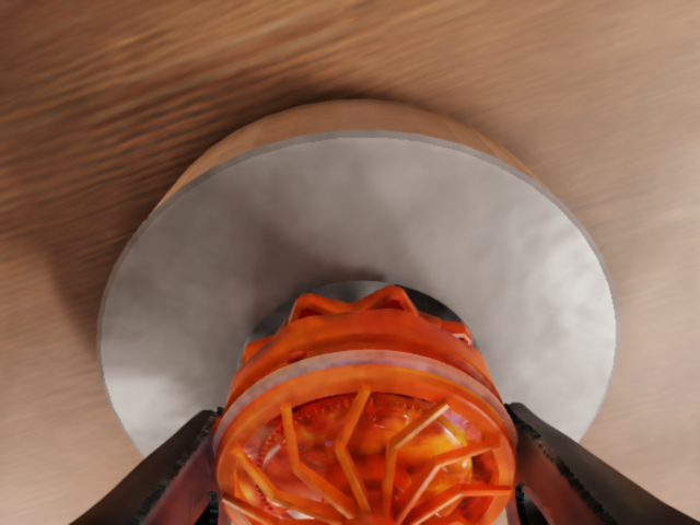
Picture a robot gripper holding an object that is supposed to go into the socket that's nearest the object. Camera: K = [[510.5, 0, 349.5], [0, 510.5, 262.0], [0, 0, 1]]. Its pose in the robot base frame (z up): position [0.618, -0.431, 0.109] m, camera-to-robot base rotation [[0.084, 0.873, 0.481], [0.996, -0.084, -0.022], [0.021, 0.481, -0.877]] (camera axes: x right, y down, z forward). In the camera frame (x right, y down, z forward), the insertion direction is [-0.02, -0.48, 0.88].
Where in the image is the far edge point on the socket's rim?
(365, 470)

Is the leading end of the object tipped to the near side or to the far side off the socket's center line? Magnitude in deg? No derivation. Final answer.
1 degree to the near side

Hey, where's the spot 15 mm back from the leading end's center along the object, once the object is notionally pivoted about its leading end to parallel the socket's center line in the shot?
(364, 441)

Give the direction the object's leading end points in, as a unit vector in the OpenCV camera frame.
[-0.01, -0.50, 0.87]

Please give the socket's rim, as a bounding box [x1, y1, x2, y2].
[237, 280, 482, 470]

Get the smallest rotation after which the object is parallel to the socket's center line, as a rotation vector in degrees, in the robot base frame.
[-1, -1, 0]

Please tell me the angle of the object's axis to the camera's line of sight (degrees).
44

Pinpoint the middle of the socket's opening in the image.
(360, 386)

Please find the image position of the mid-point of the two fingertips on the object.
(363, 431)

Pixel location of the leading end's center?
(361, 383)

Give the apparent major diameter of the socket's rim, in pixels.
247

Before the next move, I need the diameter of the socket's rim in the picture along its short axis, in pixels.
188

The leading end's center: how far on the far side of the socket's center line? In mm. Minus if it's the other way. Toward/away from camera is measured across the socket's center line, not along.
-3.8

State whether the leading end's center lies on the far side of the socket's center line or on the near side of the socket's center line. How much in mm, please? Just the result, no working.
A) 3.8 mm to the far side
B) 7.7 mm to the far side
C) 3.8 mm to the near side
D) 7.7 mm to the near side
C

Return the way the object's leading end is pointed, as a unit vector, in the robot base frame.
[-0.02, 0.01, -1.00]

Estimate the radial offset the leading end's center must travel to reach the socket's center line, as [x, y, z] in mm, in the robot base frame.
[3.8, -0.4, 0.0]

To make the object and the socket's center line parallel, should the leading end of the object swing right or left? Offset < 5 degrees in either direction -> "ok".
ok

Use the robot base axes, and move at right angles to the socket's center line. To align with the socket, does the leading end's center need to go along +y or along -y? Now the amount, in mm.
0.4 mm -y
